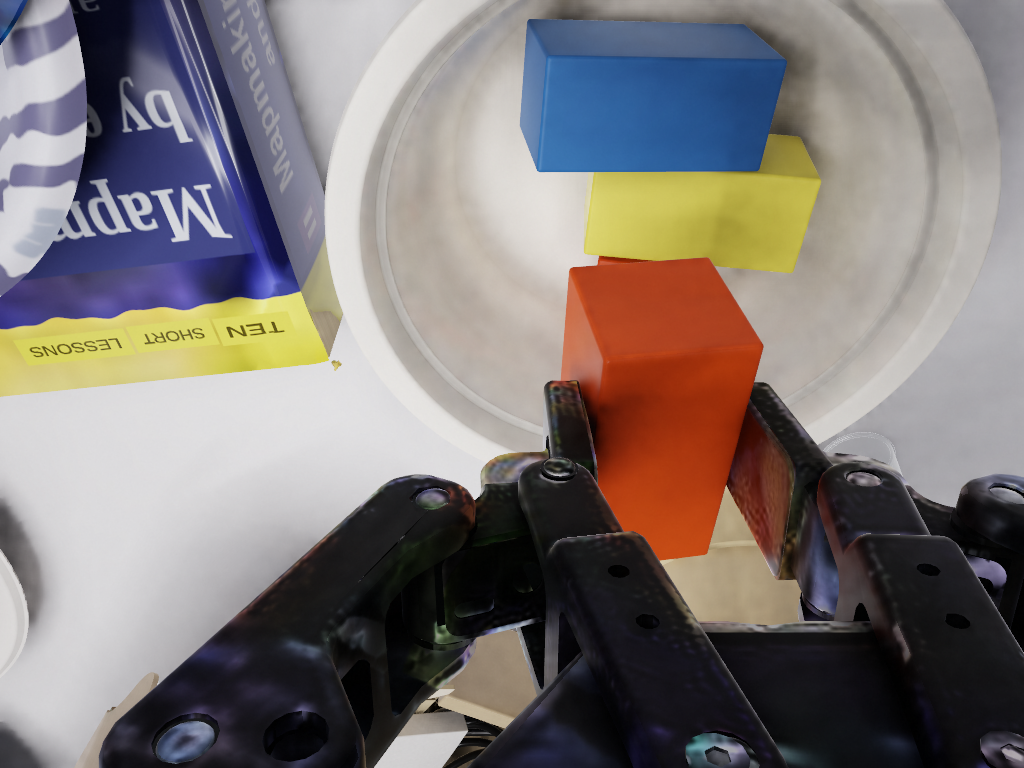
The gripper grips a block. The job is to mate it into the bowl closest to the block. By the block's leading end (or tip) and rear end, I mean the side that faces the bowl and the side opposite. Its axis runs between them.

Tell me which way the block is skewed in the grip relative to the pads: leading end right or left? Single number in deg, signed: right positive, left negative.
-9
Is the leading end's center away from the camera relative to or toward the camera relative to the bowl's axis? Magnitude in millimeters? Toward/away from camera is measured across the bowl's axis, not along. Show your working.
Leading end at [623, 374], bowl at [653, 258]
Gap along the axis ≈ 31.4 mm
Pushed straight in, it lands at [614, 297]
Its miss has a component of 31.2 px away from the camera
Scale that way ≈ 3.53 px/mm
Offset = 31.2 / 3.53 = 8.8 mm
So: 8.8 mm away
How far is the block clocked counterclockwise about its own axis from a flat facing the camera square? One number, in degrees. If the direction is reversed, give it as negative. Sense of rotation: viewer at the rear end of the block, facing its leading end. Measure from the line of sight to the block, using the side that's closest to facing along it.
-23
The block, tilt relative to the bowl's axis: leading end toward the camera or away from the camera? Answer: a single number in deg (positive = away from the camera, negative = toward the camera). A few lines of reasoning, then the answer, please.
Leading end at [623, 374]
20 mm back along its center line: [649, 437]
If it were straight, that would be at [631, 434]
The difference has a component of 7.4 px away from the camera
At about 3.74 px/mm, that's 7.4 / 3.74 = 2.0 mm
Its rear end leans asin(2.0 / 20) = 6° that way, so its leading end points toward the camera
So: -6
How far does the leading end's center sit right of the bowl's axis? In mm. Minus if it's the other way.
-10.9
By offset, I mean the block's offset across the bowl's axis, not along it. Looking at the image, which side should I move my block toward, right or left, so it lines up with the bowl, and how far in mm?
Right, 10.9 mm
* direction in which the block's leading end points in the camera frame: [-0.16, -0.65, 0.74]
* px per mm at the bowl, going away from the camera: 3.6
